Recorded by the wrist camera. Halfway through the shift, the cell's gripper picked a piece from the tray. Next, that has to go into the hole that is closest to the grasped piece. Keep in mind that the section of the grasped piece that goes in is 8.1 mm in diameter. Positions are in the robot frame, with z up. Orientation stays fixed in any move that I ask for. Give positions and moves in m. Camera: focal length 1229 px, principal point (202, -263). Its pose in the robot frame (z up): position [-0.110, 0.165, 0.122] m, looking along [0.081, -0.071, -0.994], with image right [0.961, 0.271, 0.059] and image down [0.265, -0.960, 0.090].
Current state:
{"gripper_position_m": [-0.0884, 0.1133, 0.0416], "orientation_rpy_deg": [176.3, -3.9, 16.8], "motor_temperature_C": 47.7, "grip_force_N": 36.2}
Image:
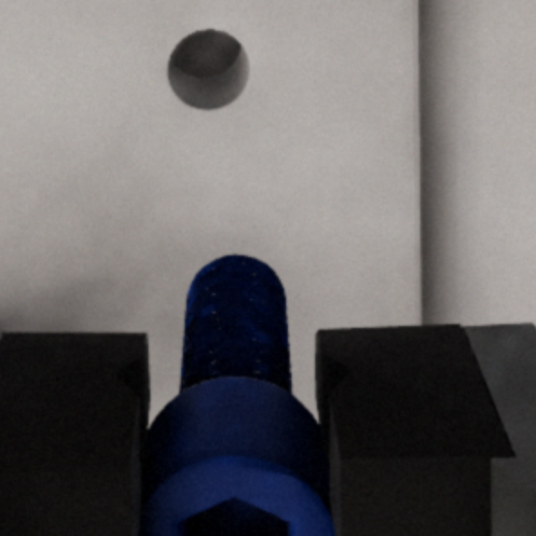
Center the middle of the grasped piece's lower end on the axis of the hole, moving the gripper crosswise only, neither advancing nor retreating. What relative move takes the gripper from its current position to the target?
[-0.0017, 0.0061, 0.0000]
